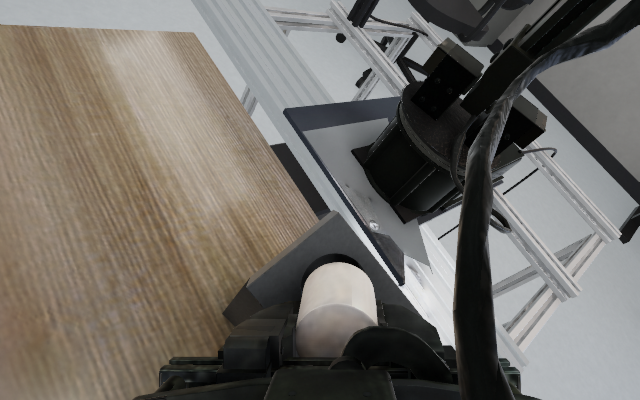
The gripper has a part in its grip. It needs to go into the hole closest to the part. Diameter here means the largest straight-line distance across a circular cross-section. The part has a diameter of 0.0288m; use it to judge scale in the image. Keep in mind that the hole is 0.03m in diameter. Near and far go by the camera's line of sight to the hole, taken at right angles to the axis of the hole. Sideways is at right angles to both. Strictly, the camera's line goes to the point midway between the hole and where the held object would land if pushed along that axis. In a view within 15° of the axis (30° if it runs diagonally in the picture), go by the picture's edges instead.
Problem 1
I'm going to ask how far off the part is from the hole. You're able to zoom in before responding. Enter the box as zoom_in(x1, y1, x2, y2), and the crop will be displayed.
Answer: zoom_in(290, 210, 440, 360)
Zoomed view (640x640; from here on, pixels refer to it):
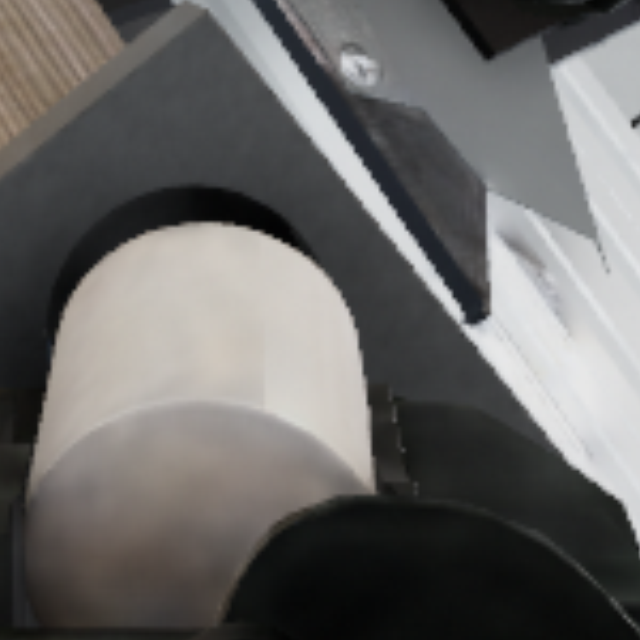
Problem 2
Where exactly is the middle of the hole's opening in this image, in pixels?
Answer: [191, 329]
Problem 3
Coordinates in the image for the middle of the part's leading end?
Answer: [206, 358]
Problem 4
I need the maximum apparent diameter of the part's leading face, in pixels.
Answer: 302 px
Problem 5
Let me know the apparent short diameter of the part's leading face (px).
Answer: 267 px
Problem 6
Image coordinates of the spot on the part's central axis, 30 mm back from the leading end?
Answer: [202, 558]
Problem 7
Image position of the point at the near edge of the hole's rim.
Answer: [130, 199]
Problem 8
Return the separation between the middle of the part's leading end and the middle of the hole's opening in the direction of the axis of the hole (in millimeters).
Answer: 13.3 mm
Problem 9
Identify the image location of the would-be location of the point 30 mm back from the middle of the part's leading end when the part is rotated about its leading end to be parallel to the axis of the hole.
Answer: [256, 464]
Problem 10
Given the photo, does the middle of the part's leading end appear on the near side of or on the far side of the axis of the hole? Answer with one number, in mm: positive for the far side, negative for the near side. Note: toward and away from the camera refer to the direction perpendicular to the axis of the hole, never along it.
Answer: -0.6
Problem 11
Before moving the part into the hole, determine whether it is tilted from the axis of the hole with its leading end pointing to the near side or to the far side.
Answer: Near side
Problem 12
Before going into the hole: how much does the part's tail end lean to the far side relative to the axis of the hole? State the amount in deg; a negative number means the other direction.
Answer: 11
